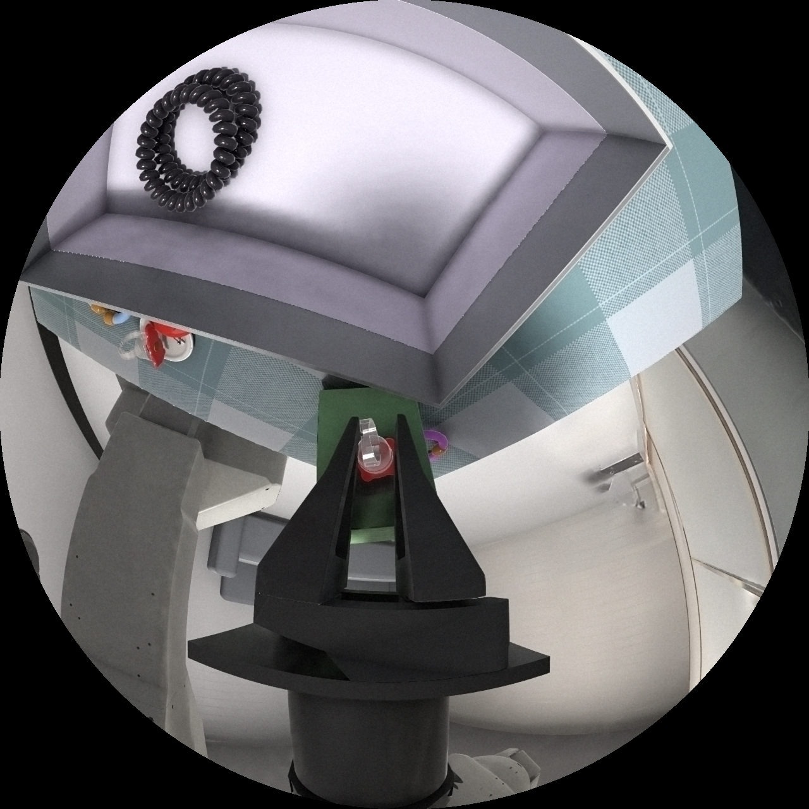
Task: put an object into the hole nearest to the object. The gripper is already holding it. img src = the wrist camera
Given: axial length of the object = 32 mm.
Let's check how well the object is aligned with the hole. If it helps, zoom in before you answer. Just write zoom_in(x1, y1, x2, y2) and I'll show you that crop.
zoom_in(330, 410, 450, 530)
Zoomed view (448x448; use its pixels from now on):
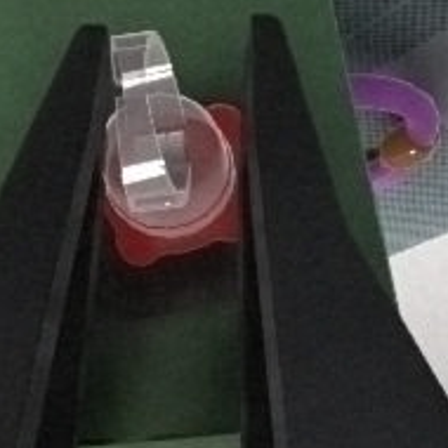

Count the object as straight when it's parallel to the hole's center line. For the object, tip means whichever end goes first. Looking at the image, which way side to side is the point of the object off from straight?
Right

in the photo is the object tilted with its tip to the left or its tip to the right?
right

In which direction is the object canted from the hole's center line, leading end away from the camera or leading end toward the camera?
away

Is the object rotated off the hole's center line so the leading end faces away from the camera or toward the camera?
away

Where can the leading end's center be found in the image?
[175, 183]

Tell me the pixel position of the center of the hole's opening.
[178, 198]

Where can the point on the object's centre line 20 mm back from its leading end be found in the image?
[150, 127]

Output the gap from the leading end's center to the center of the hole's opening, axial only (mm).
4.2

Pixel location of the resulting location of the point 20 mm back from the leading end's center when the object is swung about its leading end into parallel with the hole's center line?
[178, 104]

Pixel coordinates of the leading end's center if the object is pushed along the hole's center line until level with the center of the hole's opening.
[175, 197]

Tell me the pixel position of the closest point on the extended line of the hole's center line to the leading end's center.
[178, 184]
